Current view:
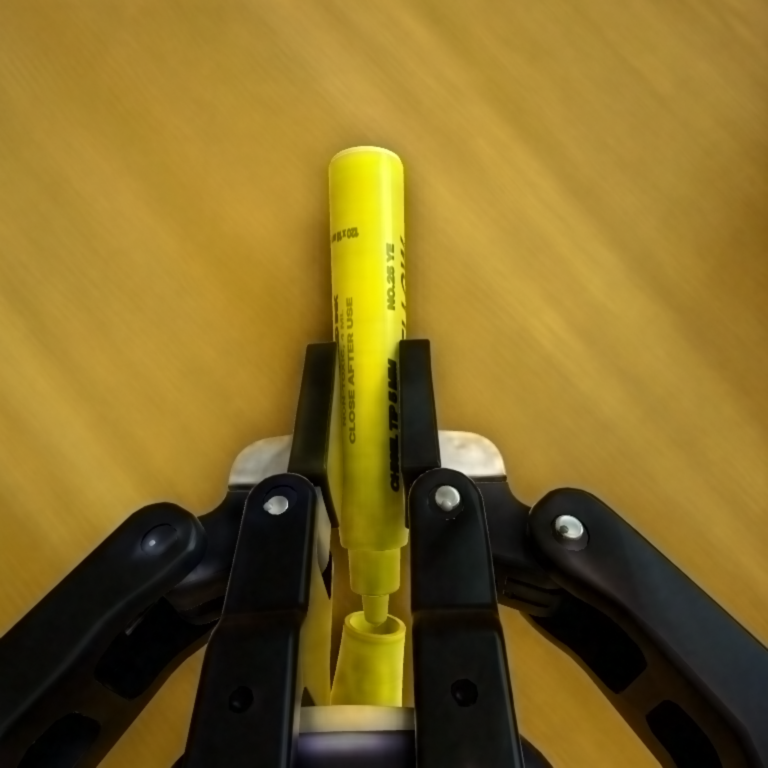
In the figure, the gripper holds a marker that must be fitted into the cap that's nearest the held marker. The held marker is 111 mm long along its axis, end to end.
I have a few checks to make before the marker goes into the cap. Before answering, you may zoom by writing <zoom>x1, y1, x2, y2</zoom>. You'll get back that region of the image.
<zoom>260, 480, 510, 730</zoom>
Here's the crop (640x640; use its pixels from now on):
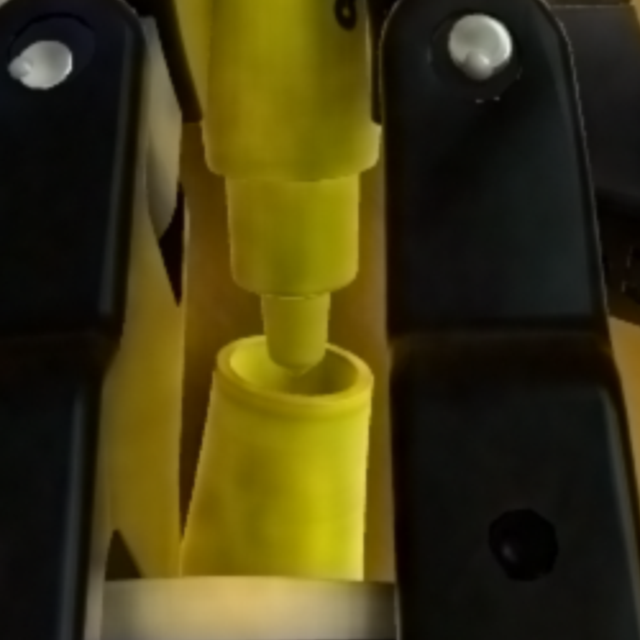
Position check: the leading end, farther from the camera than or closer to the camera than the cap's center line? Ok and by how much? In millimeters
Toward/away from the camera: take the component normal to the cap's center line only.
8.5 mm closer
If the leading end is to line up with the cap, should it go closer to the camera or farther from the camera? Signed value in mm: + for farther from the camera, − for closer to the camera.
8.5
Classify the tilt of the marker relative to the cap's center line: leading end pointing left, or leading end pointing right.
Right
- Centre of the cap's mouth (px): (294, 366)
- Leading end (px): (297, 378)
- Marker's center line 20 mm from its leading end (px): (292, 152)
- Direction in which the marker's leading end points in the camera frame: [0.02, 1.00, -0.07]
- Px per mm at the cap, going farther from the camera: 4.3
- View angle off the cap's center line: 68°
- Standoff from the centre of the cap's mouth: 2.5 mm
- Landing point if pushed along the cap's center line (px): (293, 405)
